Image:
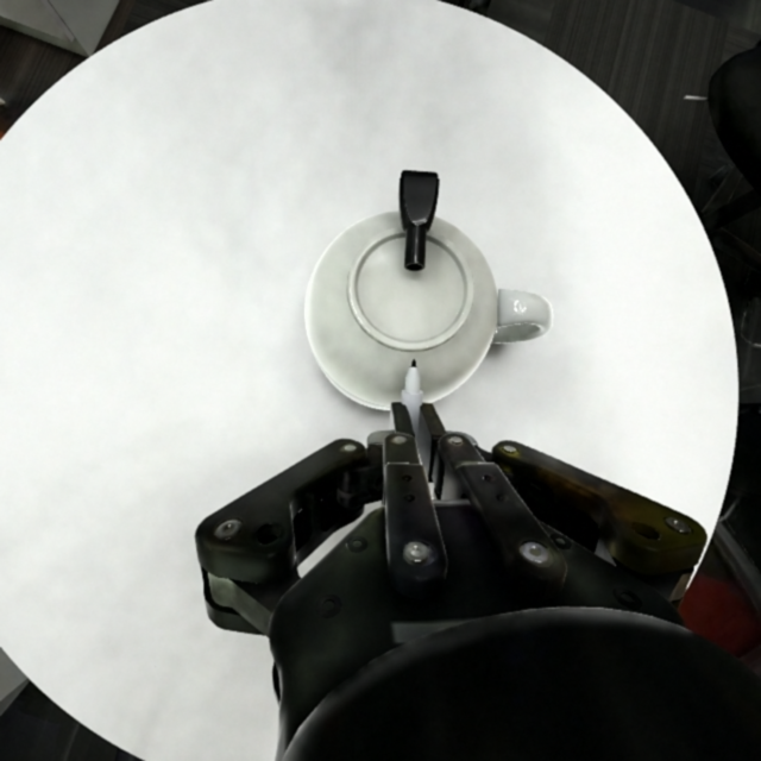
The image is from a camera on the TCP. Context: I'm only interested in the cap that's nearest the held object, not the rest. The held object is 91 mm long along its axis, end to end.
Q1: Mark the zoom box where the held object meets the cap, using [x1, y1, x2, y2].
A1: [300, 230, 520, 450]
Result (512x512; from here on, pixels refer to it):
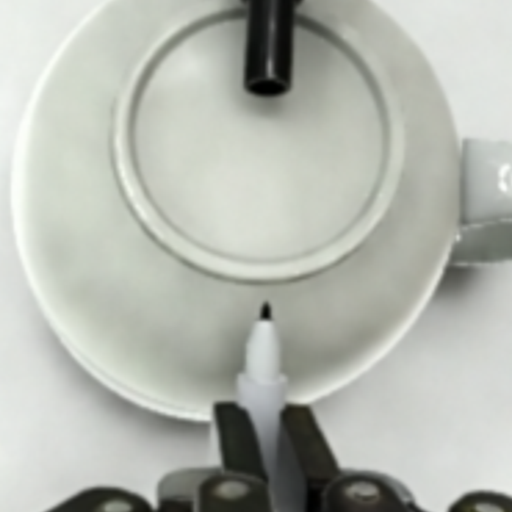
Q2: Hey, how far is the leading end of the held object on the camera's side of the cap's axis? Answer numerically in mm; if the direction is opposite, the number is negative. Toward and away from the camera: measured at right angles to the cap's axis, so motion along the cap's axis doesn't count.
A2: -0.3
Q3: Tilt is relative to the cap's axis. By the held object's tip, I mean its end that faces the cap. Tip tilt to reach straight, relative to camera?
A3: 19° away from the camera.
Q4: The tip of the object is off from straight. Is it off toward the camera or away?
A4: toward
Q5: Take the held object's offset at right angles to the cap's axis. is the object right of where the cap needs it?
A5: yes
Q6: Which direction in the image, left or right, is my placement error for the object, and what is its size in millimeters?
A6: Right, 2.0 mm
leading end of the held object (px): (266,300)
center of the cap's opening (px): (267,87)
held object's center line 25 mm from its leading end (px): (260,418)
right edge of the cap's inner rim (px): (285,88)
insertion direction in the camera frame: [0.06, -0.99, 0.09]
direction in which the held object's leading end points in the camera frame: [0.03, -0.97, -0.23]
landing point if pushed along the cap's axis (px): (276,88)
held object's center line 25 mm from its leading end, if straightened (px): (260,424)
